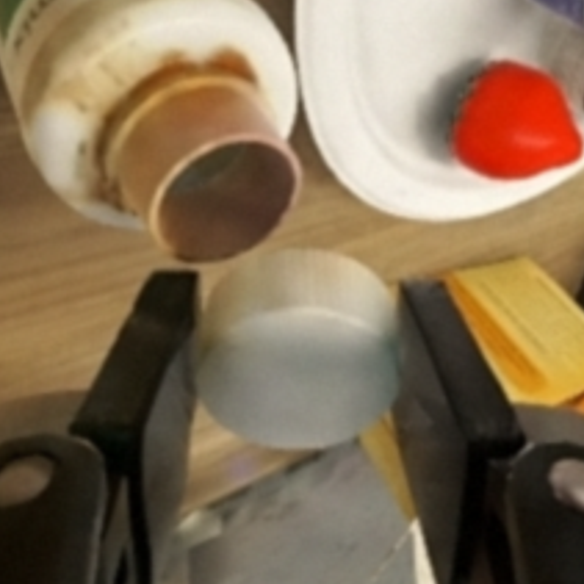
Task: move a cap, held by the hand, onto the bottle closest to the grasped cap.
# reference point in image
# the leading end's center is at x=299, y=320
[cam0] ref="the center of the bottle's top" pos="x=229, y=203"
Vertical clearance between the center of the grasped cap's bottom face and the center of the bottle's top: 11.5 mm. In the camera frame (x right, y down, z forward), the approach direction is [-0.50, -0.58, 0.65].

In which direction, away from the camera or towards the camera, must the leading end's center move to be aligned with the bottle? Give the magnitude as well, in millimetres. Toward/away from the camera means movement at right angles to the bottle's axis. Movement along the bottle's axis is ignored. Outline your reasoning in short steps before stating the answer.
Leading end at x=299, y=320, bottle at x=229, y=203
Gap along the axis ≈ 11.5 mm
Pushed straight on, it lands at x=264, y=266
Its miss has a component of 71.6 px away from the camera
Scale that way ≈ 4.51 px/mm
Offset = 71.6 / 4.51 = 15.9 mm
=> 15.9 mm towards

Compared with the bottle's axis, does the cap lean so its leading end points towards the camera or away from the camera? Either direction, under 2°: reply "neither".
away

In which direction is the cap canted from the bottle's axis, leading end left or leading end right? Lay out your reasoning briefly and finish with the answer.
Leading end at x=299, y=320
10 mm back along its center line: x=299, y=377
If it were straight, that would be at x=335, y=376
The difference has a component of 30.4 px left
At about 7.84 px/mm, that's 30.4 / 7.84 = 3.9 mm
Its tail end leans asin(3.9 / 10) = 23° that way, so its leading end points right
=> right
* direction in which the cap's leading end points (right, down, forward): [-0.04, -0.54, 0.84]
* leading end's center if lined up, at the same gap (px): x=266, y=259
